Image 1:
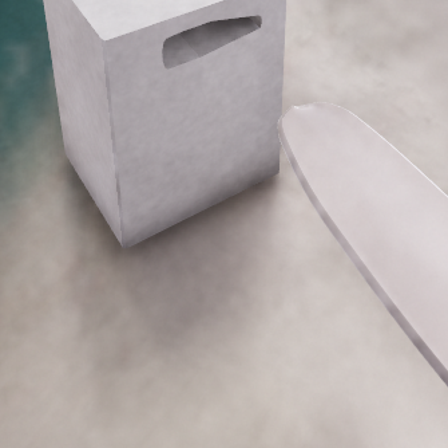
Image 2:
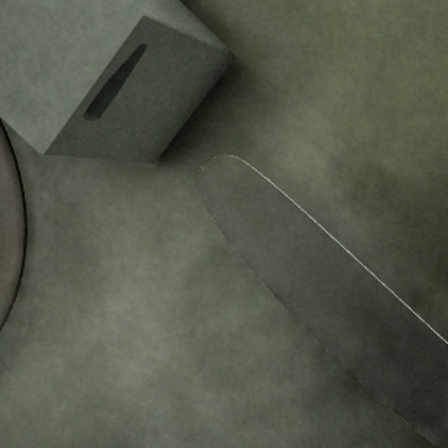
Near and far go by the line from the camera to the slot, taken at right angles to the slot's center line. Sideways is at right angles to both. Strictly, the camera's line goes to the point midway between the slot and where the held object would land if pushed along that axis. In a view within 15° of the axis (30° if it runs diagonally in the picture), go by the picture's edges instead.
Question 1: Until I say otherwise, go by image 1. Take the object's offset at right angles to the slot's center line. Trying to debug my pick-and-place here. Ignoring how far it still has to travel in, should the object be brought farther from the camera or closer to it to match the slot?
Farther
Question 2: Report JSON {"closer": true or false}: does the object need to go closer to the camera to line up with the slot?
{"closer": false}
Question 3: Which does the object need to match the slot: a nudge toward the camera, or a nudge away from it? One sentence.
It needs a nudge away from the camera.
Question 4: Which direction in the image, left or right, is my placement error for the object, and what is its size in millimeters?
Right, 1.6 mm
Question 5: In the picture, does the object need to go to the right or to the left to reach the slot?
It needs to go to the left.
